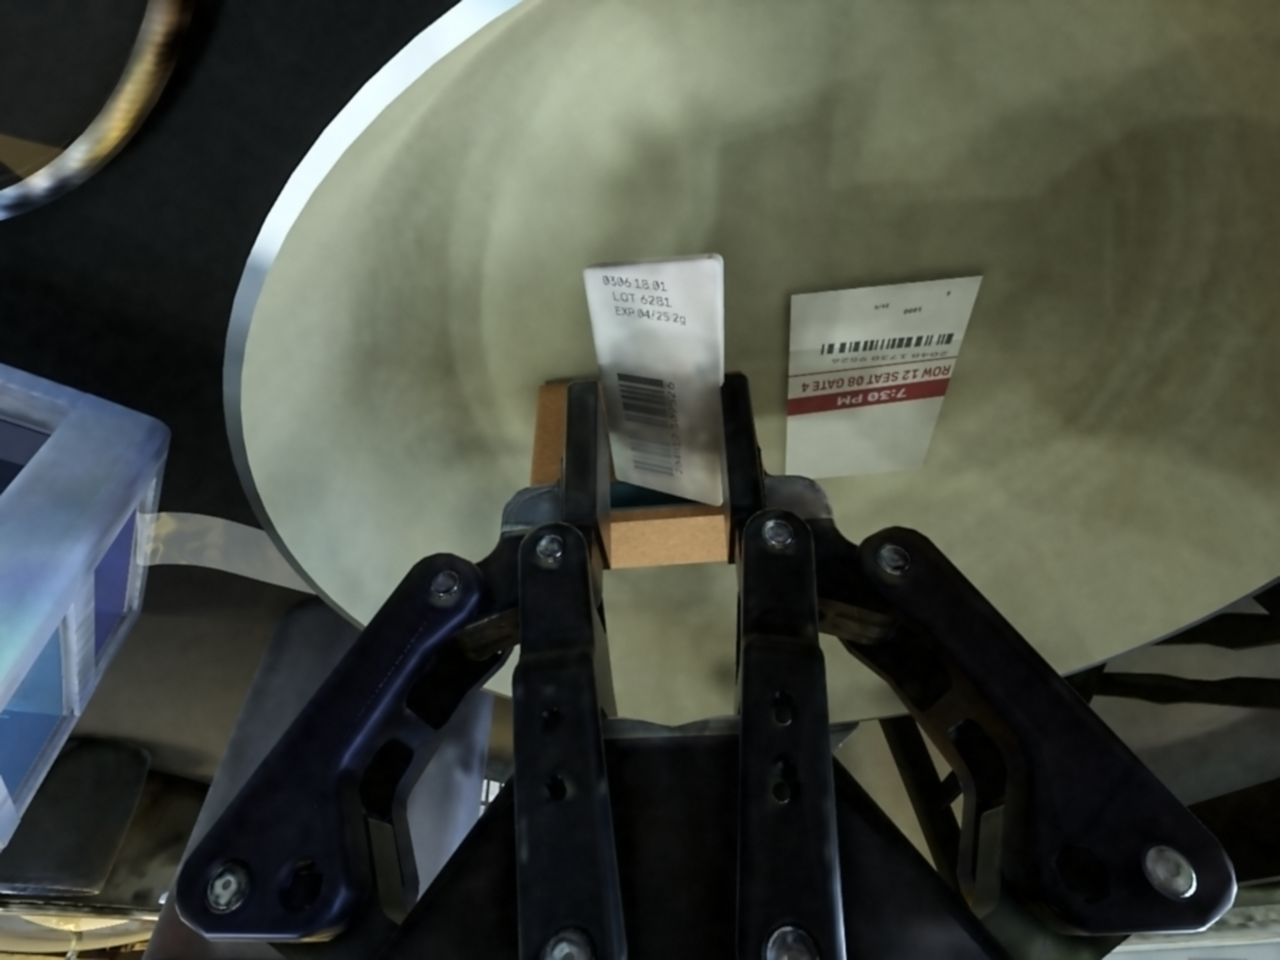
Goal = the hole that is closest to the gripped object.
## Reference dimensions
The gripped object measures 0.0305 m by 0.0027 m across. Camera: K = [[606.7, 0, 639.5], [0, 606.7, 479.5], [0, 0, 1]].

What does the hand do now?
Twist the gripped object 24 degrees counterclockwise, as seen from its rear end. Then push it straight in.

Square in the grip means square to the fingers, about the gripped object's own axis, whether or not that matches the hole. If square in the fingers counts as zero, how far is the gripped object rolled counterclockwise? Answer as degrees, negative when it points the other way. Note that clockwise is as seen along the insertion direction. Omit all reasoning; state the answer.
-21

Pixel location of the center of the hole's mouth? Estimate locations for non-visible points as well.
(671, 492)

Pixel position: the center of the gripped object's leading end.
(668, 490)

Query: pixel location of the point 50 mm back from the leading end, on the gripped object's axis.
(660, 343)

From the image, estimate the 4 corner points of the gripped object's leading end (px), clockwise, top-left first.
(619, 474), (723, 500), (720, 508), (616, 481)

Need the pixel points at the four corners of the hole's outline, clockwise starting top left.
(605, 485), (734, 475), (739, 499), (605, 509)

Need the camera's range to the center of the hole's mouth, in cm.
16.7 cm

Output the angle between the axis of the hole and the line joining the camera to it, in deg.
39 degrees

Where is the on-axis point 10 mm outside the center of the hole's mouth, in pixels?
(670, 468)

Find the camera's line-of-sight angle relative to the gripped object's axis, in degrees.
38 degrees

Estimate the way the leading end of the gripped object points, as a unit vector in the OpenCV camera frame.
[0.07, 0.63, 0.77]

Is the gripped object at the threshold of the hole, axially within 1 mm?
yes

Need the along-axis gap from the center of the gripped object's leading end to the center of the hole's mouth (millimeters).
0.8 mm

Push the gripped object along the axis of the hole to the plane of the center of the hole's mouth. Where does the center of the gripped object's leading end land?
(668, 492)
